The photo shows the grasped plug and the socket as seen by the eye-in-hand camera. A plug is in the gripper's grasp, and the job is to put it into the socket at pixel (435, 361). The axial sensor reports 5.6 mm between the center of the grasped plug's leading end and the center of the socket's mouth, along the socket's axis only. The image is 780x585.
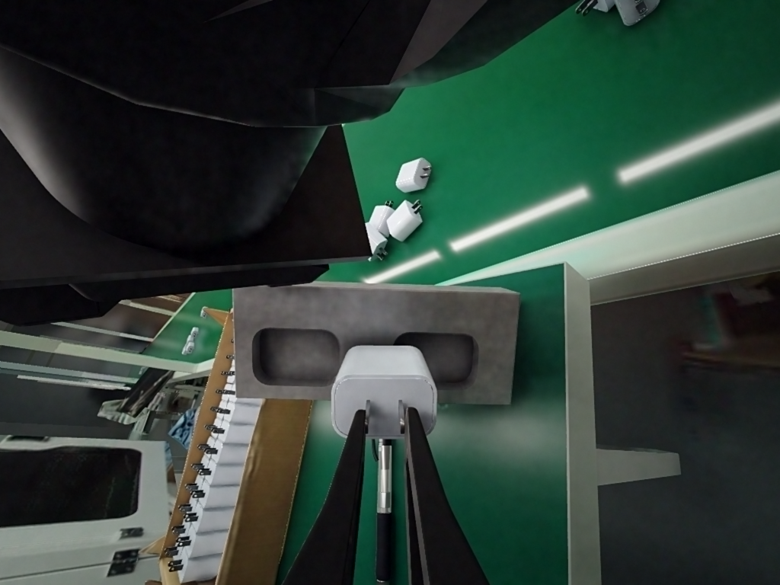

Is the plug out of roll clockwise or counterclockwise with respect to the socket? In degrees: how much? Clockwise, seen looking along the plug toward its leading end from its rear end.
Counterclockwise, 1 degree
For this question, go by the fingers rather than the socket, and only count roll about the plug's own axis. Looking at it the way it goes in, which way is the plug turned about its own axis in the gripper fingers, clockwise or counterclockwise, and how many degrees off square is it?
2° counterclockwise
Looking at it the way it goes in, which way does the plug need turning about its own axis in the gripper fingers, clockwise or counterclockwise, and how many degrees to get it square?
2° clockwise
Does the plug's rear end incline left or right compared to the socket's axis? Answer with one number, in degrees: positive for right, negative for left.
1
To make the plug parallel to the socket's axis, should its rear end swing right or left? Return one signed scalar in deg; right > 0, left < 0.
-1
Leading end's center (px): [384, 370]
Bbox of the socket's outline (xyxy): [391, 331, 480, 390]
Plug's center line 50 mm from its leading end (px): [384, 416]
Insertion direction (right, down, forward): [-0.01, -0.12, 0.99]
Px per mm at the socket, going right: 1.8
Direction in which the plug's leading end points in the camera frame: [-0.02, -0.10, 1.00]
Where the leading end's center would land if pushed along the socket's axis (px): [384, 366]
